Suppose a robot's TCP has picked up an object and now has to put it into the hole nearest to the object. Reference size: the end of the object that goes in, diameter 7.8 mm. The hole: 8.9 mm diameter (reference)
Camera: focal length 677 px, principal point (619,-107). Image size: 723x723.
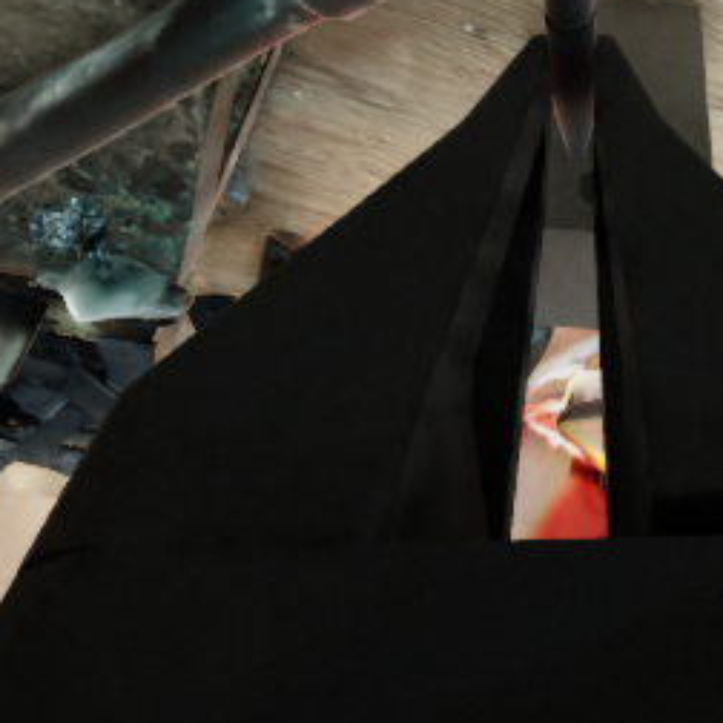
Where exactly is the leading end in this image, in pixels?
(577,154)

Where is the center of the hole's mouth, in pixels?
(597,186)

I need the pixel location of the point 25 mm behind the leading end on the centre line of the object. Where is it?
(574,97)

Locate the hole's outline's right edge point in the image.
(618,186)

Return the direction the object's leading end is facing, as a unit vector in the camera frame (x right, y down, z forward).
[-0.02, 0.69, 0.72]

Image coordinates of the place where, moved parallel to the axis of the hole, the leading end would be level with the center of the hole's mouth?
(577,187)

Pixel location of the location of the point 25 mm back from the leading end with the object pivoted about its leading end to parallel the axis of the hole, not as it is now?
(577,59)

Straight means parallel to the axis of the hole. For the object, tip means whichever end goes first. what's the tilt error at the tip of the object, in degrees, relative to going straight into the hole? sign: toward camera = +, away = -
-20°

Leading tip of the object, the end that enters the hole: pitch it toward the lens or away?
Toward the lens

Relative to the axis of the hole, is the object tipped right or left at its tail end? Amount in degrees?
left, 1°

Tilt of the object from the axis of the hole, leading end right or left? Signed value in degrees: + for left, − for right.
-1
